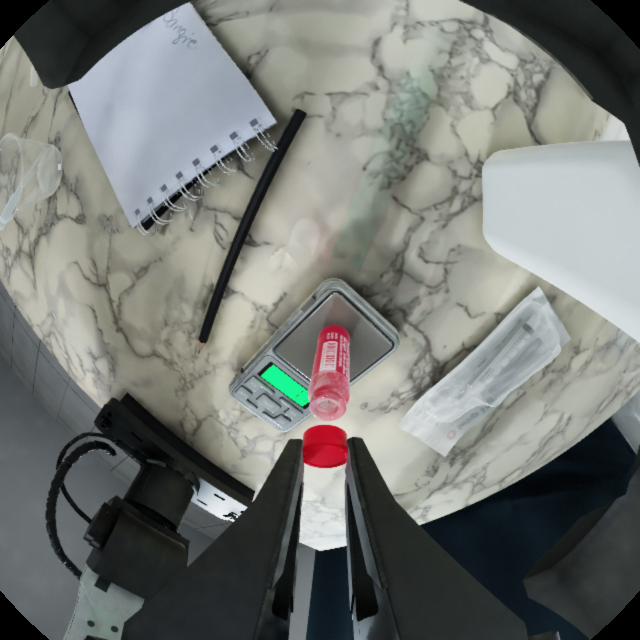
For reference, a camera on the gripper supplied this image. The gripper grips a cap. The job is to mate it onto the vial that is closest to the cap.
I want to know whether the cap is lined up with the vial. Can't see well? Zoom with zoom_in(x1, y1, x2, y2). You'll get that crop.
zoom_in(270, 340, 390, 460)
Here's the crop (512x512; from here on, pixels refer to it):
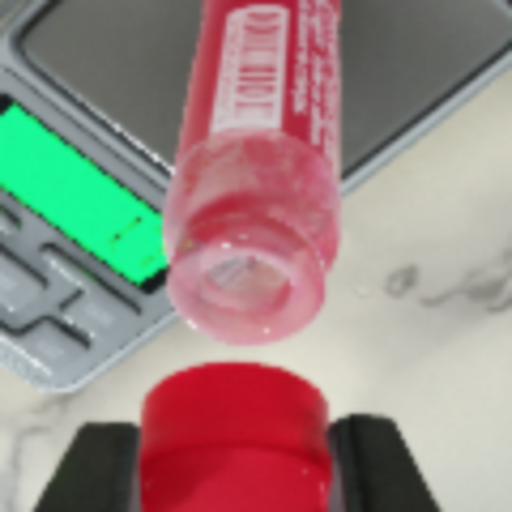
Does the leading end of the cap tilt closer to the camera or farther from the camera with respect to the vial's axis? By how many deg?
8° closer
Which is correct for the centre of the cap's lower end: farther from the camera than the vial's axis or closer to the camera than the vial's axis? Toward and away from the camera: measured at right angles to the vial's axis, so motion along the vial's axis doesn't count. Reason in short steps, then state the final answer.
Leading end at (235, 411), vial at (245, 295)
Gap along the axis ≈ 18.1 mm
Pushed straight on, it lands at (248, 271)
Its miss has a component of 23.7 px closer to the camera
Scale that way ≈ 7.39 px/mm
Offset = 23.7 / 7.39 = 3.2 mm
Answer: closer
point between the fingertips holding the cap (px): (234, 461)
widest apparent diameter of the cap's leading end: 188 px
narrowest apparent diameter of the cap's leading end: 99 px
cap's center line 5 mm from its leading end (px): (234, 460)
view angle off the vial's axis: 44°
